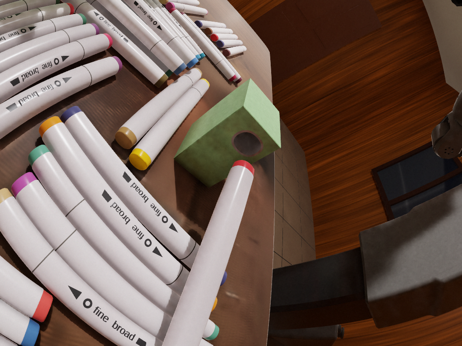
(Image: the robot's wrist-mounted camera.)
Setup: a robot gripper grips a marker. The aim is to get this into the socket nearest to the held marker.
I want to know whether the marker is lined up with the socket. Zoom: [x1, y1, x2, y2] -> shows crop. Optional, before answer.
[180, 110, 320, 250]
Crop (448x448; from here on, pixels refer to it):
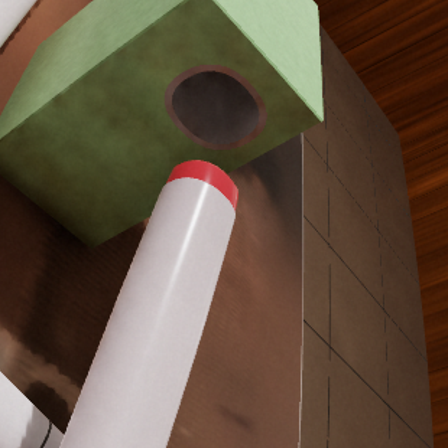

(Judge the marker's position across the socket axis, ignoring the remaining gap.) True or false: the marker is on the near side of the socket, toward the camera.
False

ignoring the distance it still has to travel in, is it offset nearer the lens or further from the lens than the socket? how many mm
further from the lens, 4.7 mm

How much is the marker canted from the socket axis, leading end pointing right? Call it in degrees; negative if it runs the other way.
7

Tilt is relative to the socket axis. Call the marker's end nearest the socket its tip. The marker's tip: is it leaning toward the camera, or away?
toward

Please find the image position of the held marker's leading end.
x=205, y=182

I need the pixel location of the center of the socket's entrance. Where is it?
x=215, y=109

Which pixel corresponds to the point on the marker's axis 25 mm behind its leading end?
x=170, y=286

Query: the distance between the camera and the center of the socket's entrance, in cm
15.3 cm

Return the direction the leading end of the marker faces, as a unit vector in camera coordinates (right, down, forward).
[0.29, -0.77, 0.57]

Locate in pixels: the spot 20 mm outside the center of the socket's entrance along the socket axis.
x=205, y=169

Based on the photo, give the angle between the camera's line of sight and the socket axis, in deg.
36

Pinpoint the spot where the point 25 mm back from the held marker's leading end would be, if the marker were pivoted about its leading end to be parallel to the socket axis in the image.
x=190, y=277

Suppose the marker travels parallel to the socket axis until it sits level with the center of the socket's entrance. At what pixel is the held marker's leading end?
x=215, y=126
